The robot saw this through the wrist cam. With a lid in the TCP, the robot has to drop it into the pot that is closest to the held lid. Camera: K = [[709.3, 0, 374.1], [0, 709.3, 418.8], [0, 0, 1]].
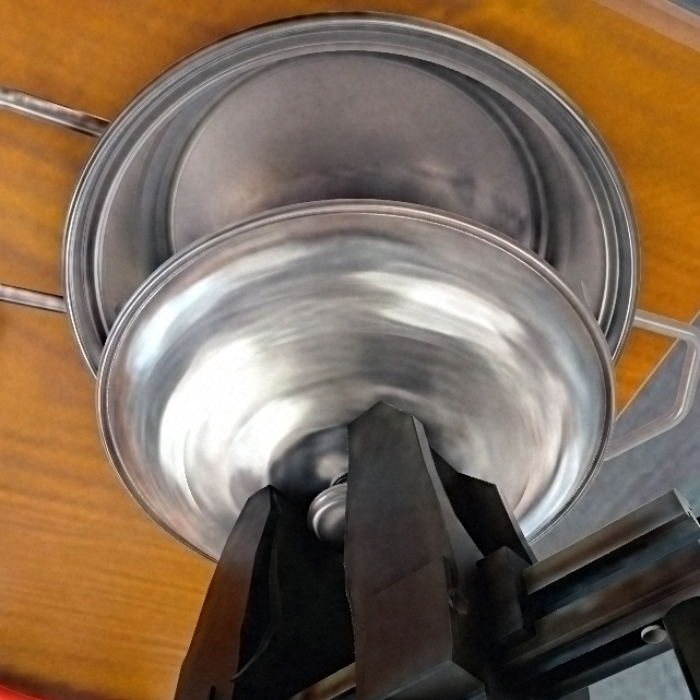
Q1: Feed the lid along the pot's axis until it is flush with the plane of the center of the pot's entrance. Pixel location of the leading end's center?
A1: (359, 414)
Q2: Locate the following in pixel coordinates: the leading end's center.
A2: (360, 431)
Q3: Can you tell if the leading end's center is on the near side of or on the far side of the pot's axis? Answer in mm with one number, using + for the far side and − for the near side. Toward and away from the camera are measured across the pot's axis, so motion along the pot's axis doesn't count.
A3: 19.6
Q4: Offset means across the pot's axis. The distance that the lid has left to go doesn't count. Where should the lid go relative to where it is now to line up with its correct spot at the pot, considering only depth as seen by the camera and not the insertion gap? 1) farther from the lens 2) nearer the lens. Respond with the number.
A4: 2
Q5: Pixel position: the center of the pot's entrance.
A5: (355, 330)
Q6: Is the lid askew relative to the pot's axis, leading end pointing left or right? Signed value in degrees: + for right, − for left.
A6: 1
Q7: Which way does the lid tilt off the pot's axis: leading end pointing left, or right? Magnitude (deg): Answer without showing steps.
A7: 1° right
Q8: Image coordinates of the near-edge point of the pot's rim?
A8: (347, 25)
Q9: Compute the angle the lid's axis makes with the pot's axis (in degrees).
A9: 1
